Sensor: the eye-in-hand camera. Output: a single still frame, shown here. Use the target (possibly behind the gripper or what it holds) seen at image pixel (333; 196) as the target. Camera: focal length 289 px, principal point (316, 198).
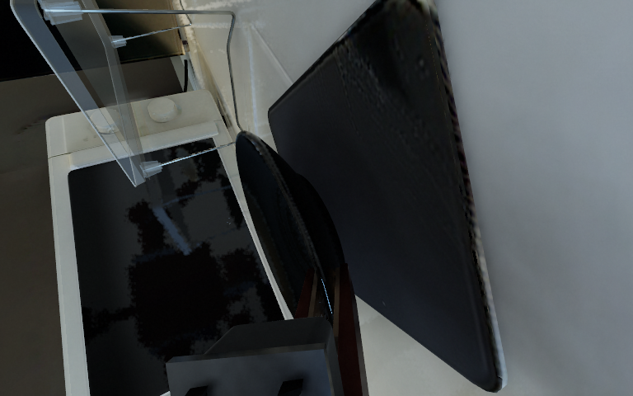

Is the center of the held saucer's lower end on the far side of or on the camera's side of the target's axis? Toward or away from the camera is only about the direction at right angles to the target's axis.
Far side
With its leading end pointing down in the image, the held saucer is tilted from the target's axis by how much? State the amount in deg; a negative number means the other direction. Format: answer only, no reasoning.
-1
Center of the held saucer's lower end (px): (313, 231)
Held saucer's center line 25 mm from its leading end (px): (279, 245)
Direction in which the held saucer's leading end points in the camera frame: [0.88, -0.33, 0.34]
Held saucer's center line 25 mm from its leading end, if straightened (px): (279, 244)
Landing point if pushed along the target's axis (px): (328, 225)
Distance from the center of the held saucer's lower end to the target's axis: 31.5 mm
